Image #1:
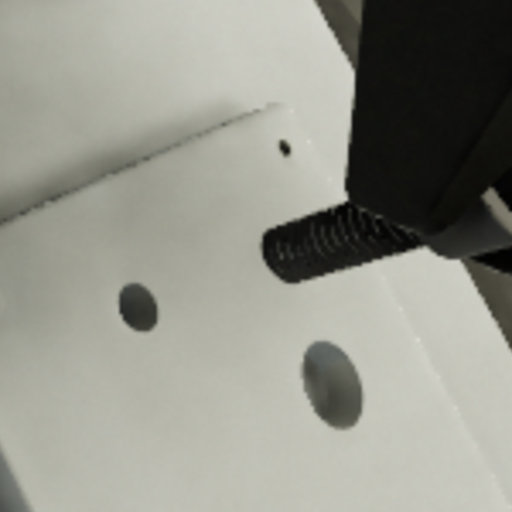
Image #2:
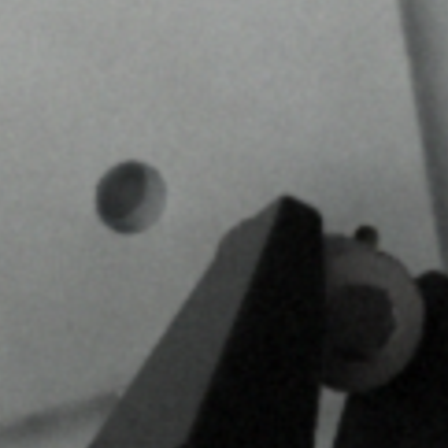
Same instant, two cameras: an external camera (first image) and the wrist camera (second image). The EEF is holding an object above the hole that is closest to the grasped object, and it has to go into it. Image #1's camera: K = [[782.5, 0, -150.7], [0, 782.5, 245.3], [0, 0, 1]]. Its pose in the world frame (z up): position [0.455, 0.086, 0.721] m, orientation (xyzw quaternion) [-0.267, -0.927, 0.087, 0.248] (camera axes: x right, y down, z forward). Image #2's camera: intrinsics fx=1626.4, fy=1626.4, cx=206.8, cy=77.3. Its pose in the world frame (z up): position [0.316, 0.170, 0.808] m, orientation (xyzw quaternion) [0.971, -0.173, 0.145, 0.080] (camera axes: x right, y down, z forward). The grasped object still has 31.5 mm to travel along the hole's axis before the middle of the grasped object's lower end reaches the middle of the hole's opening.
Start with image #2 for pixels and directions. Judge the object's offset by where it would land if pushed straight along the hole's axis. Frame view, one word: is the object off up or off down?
down

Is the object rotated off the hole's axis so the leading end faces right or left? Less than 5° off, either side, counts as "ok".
ok

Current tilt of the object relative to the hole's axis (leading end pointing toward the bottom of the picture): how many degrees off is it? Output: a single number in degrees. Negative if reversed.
-0.1

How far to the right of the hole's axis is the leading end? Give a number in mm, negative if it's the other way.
+4.2
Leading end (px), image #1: [281, 256]
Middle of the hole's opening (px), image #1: [138, 307]
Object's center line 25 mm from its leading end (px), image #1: [478, 193]
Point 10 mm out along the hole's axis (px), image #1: [183, 293]
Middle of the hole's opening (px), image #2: [132, 197]
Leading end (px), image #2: [251, 256]
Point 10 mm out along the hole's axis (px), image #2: [155, 213]
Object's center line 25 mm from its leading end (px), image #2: [346, 314]
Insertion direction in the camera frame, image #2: [-0.31, -0.11, 0.95]
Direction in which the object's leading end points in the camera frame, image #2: [-0.32, -0.11, 0.94]
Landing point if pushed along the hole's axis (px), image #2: [165, 202]
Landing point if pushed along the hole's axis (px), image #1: [120, 307]
